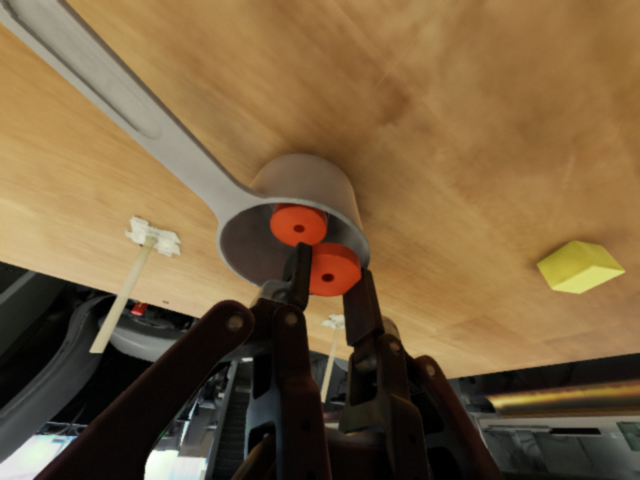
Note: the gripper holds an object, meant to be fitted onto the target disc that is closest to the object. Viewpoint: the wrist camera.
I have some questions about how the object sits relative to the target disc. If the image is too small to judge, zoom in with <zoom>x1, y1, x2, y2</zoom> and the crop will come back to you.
<zoom>250, 130, 440, 320</zoom>
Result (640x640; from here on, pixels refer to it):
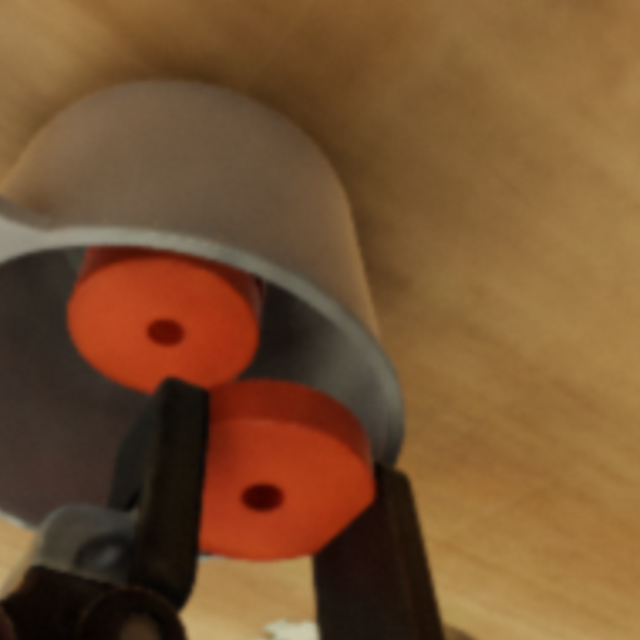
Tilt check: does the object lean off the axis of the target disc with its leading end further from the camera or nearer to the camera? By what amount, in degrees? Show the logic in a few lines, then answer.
If it were straight, the object would be seen about 53° from end-on
It's seen about 49° from end-on
Its back end leans 53 - 49 = 4° nearer to the camera, so its leading end points further from the camera
Answer: 4° further
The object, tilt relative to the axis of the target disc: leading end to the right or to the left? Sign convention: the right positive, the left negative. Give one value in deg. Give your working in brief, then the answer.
Leading end at (260, 453)
10 mm back along its center line: (260, 500)
If it were straight, that would be at (258, 502)
The difference has a component of 1.1 px to the right
At about 6.06 px/mm, that's 1.1 / 6.06 = 0.2 mm
Its back end leans asin(0.2 / 10) = 1° that way, so its leading end points to the left
Answer: -1
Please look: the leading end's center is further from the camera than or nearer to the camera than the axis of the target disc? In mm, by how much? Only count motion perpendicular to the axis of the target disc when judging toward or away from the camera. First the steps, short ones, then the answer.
Leading end at (260, 453), target disc at (163, 335)
Gap along the axis ≈ 24.9 mm
Pushed straight on, it lands at (265, 352)
Its miss has a component of 5.7 px further from the camera
Scale that way ≈ 3.6 px/mm
Offset = 5.7 / 3.6 = 1.6 mm
Answer: 1.6 mm further
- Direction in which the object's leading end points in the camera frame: [0.03, -0.68, 0.73]
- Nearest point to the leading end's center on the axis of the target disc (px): (145, 435)
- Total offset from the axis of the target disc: 20.3 mm
